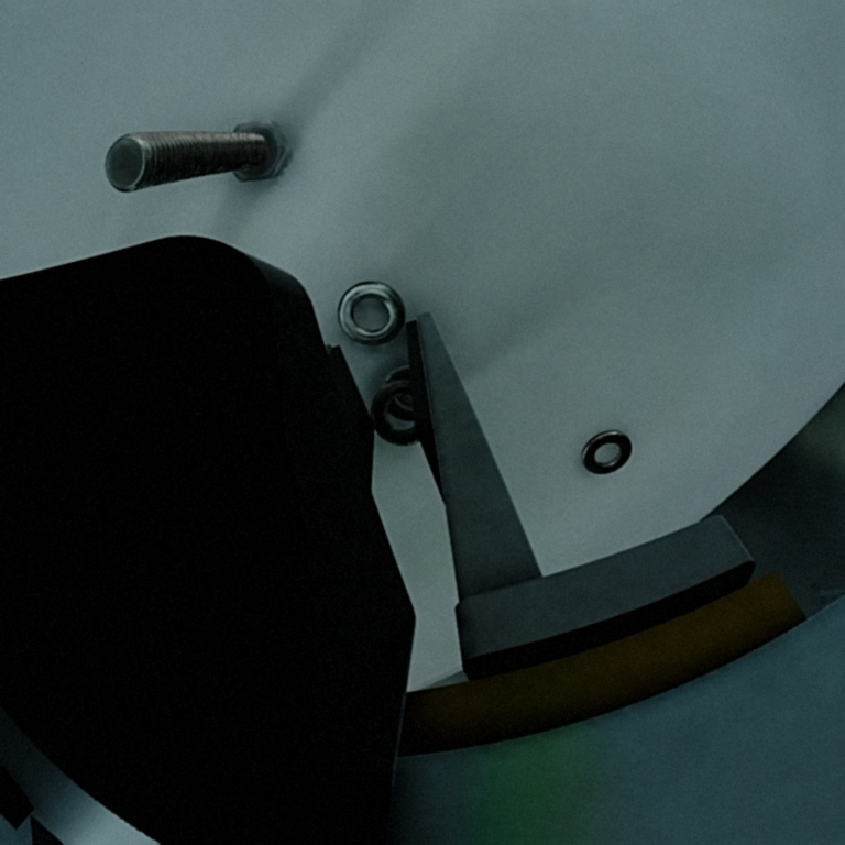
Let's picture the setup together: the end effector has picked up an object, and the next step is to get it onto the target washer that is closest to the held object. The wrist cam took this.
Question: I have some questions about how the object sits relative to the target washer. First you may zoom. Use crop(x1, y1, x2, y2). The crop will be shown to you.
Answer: crop(340, 350, 460, 470)
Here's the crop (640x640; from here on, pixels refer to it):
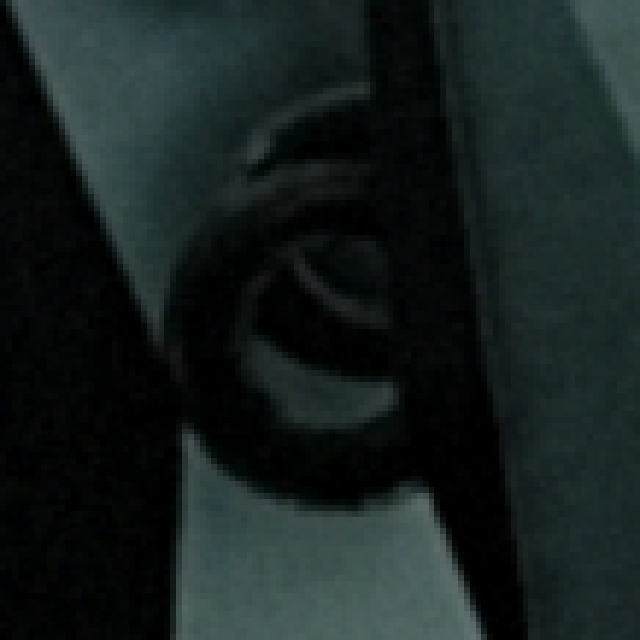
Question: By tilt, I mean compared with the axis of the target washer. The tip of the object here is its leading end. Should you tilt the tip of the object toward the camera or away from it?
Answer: toward
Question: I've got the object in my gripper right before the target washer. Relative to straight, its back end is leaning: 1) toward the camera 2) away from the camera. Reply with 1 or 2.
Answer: 1
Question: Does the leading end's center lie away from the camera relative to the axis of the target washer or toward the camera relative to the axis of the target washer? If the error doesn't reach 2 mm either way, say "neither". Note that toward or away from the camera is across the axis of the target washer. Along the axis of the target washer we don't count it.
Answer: neither
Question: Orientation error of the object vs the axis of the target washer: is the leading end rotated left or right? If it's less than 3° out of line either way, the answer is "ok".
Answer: Right
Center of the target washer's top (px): (378, 246)
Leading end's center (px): (341, 335)
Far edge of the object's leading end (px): (303, 508)
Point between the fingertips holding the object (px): (267, 143)
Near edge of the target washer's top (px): (392, 97)
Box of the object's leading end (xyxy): [169, 161, 517, 512]
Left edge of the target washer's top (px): (210, 231)
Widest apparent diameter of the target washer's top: 334 px
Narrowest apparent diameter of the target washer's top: 284 px
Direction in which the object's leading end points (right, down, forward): [0.13, 0.06, 0.99]
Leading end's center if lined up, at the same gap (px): (371, 332)
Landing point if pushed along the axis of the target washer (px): (349, 249)
